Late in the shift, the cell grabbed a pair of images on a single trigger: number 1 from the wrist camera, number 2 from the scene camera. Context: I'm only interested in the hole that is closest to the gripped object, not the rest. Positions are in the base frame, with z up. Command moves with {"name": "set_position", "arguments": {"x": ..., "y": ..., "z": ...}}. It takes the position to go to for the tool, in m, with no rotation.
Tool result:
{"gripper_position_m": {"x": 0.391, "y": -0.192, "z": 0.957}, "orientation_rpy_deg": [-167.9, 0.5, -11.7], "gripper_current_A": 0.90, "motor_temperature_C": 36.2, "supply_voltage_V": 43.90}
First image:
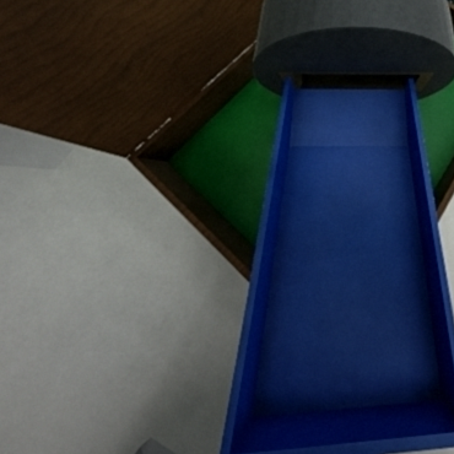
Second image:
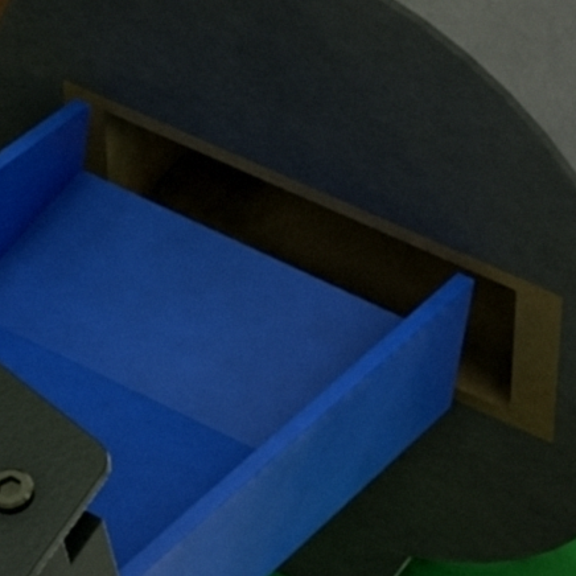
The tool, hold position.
{"name": "set_position", "arguments": {"x": 0.391, "y": -0.192, "z": 0.957}}
